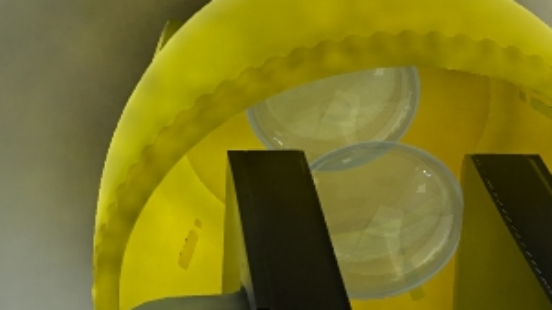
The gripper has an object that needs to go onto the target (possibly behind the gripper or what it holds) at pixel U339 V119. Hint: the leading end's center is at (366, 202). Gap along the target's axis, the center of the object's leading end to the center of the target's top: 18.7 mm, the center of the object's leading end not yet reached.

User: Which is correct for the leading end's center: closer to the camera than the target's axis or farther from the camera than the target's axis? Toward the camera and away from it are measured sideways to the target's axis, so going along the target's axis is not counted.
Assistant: Closer
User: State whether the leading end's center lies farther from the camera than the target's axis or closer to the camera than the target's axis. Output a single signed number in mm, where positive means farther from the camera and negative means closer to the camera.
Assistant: -2.5
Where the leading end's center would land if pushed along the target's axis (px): (338, 100)
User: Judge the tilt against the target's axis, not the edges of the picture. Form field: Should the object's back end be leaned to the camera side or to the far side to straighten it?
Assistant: The back end should be leaned 8.7° to the camera side.
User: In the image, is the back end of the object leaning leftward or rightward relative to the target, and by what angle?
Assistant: Leftward, 3.6°
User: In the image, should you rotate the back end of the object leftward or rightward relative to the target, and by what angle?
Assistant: Rightward, 3.6°
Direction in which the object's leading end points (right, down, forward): [-0.02, -0.62, 0.79]
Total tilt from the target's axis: 9.4 deg
